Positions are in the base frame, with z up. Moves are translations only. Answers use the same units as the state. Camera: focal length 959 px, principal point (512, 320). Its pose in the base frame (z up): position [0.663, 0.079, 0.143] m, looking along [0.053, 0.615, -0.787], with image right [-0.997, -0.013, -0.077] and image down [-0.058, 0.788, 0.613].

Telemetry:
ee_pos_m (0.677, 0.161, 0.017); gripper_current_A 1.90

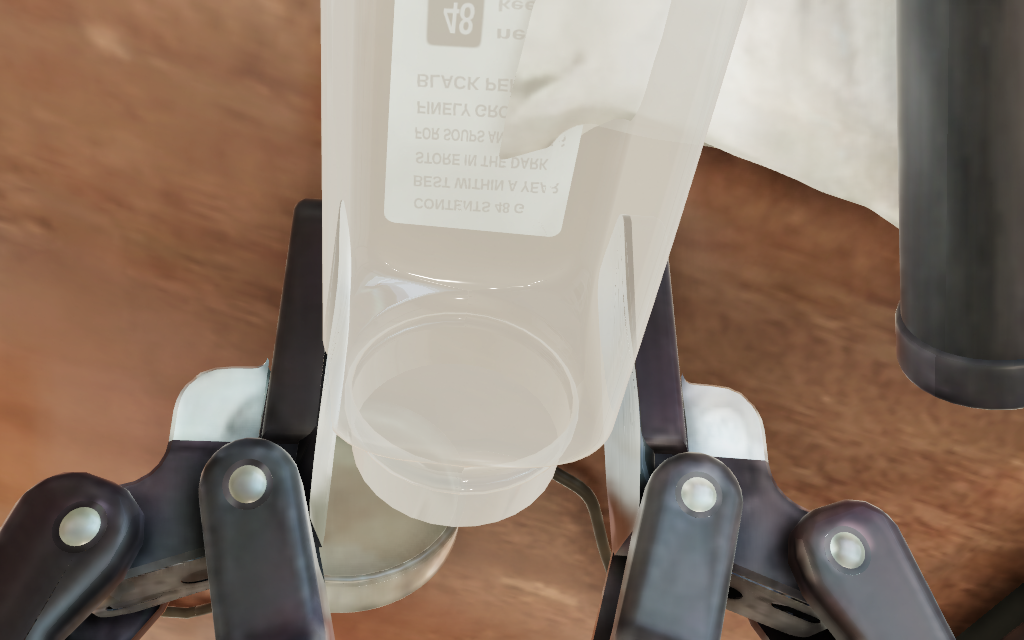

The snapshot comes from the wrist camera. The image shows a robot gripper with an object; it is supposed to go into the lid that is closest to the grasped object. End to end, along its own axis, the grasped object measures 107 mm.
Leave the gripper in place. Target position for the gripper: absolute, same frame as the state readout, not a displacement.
(0.677, 0.161, 0.017)
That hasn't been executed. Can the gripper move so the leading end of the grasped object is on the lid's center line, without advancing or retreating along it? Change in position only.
(0.019, -0.003, -0.002)
